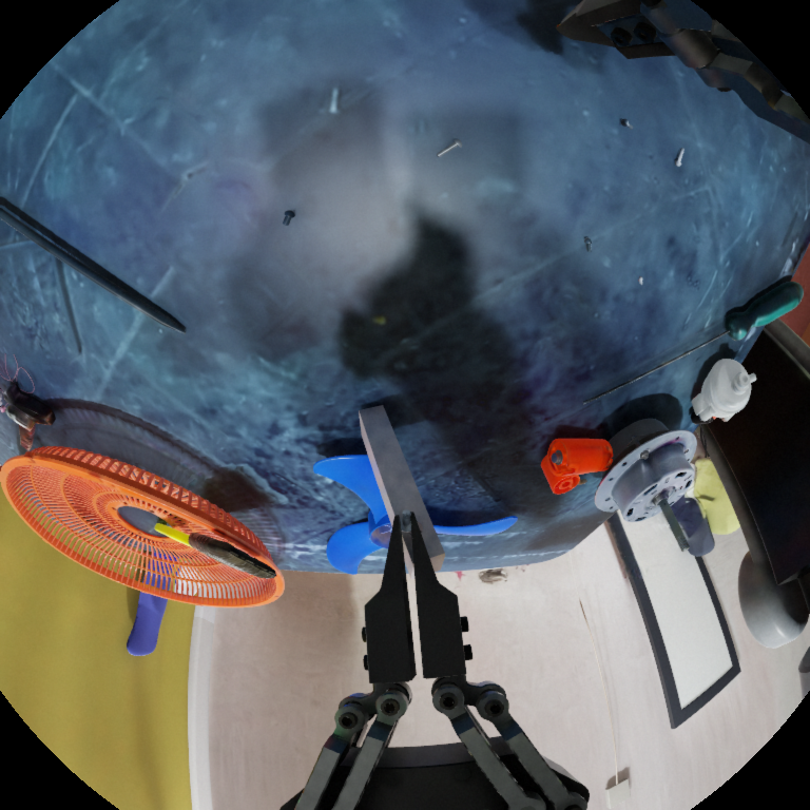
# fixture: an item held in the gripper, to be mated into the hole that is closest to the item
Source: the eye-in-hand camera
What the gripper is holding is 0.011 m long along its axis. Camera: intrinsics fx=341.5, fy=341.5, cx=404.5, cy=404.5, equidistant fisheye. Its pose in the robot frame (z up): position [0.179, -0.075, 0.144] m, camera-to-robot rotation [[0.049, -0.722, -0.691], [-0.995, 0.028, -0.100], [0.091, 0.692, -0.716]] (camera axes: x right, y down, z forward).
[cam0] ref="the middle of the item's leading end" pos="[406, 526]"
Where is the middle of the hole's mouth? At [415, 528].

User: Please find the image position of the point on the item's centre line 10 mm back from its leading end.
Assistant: [406, 514]
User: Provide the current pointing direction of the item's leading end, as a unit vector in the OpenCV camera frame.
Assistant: [-0.01, 0.74, 0.67]
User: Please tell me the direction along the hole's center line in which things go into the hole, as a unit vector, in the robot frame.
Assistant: [-1.00, -0.04, 0.00]
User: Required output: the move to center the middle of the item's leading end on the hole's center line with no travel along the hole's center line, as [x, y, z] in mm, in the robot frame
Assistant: [0.2, -5.3, -9.3]
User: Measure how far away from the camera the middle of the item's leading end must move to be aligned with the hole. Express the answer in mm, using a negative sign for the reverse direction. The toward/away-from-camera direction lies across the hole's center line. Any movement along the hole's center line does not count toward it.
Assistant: 10.0
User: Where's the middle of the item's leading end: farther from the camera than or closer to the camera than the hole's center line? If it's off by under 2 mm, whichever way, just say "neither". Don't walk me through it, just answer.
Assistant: Closer
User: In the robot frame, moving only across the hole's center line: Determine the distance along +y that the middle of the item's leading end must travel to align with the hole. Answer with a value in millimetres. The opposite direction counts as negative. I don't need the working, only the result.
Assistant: -5.3
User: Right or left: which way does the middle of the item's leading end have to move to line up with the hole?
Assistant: Right
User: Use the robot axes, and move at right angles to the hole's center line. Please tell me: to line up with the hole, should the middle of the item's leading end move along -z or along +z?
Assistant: -z
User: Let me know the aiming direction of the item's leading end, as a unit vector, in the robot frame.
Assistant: [-1.00, -0.03, 0.03]
